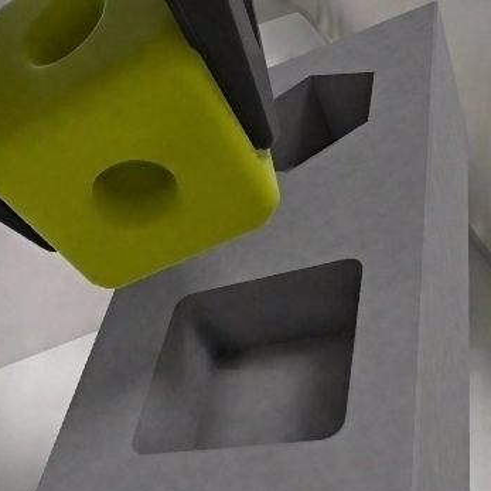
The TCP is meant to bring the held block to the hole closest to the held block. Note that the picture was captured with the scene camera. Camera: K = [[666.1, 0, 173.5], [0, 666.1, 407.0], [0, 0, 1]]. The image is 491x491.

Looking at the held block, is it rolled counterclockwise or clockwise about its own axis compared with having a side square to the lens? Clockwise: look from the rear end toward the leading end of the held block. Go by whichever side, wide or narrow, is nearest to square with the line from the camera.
Clockwise
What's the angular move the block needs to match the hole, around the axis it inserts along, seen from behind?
14 degrees clockwise
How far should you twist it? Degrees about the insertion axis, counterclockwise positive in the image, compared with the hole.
-14
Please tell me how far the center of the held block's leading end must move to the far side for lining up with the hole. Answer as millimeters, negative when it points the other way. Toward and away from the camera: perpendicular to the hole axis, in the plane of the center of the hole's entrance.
-20.9
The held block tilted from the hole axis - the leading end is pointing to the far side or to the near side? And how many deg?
Far side, 12°
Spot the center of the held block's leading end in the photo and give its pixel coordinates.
[181, 191]
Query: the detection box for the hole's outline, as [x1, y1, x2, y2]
[126, 254, 364, 456]
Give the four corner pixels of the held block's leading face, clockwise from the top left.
[99, 166], [255, 84], [286, 223], [104, 300]
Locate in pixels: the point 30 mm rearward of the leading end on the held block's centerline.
[75, 44]
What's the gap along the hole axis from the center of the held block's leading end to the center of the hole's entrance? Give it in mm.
20.4 mm
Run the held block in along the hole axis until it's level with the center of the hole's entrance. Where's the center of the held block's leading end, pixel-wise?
[232, 276]
